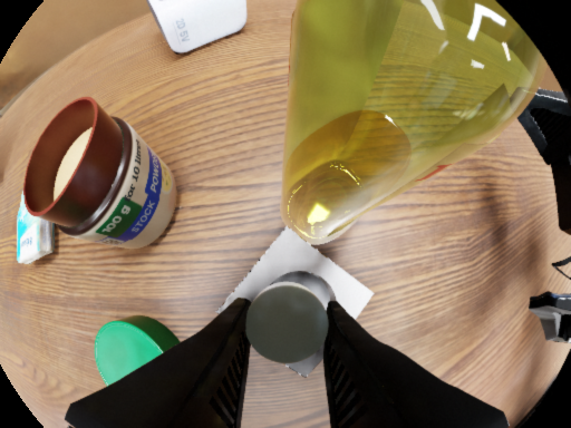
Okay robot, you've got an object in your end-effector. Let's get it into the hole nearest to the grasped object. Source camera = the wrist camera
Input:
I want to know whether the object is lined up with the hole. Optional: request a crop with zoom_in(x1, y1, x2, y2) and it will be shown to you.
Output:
zoom_in(190, 230, 370, 410)
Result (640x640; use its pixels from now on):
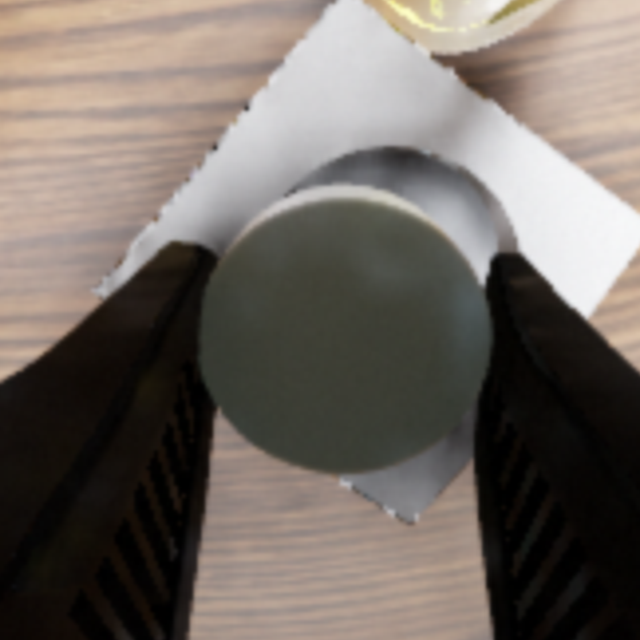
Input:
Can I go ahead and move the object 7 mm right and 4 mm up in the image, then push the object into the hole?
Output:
Yes. It's already straight, so go ahead.
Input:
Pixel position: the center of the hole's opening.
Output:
[390, 278]
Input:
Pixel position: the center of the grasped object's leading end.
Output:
[342, 306]
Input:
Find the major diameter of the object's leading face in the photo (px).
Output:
250
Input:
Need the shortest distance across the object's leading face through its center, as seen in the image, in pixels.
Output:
235
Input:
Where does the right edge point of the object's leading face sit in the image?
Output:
[467, 303]
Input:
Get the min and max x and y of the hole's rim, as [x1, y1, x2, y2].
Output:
[255, 146, 522, 402]
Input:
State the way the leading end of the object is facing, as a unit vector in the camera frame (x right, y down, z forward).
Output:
[0.00, 0.25, 0.97]
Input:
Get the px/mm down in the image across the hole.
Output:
7.0
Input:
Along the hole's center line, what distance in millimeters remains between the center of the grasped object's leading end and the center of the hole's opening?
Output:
Can't tell exactly from nearly end-on: about 0 to 11 mm. A look from the side would settle it.
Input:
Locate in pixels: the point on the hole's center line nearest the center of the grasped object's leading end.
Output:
[391, 280]
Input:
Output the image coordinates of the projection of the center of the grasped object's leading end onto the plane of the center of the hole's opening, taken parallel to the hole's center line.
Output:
[342, 304]
